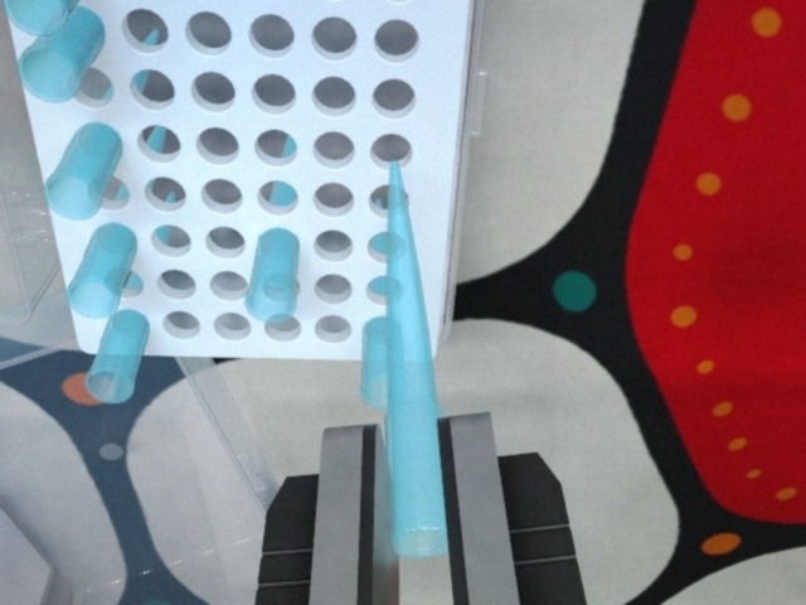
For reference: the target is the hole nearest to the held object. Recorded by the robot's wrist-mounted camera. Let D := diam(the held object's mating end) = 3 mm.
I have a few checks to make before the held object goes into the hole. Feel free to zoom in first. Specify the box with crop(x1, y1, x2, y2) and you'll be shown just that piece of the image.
crop(320, 110, 530, 320)
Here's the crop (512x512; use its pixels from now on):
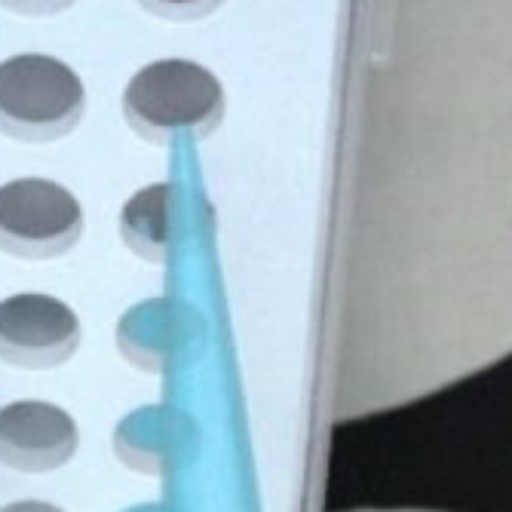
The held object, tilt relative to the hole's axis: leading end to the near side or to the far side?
Near side
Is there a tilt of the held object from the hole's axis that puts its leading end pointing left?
Yes
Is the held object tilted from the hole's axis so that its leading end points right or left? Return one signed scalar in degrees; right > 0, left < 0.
-2
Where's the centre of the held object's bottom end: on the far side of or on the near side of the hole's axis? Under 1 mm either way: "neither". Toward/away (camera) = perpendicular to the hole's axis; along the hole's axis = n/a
Near side
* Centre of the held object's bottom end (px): (181, 129)
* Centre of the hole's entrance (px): (174, 106)
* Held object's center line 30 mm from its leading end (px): (206, 451)
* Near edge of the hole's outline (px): (172, 60)
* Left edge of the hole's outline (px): (123, 107)
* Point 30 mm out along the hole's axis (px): (178, 323)
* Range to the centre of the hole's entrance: 16.9 cm
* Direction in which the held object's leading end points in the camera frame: [-0.06, -0.78, 0.62]
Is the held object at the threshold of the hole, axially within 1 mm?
No
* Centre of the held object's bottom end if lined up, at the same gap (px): (175, 151)
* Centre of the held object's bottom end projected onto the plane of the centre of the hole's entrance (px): (180, 84)
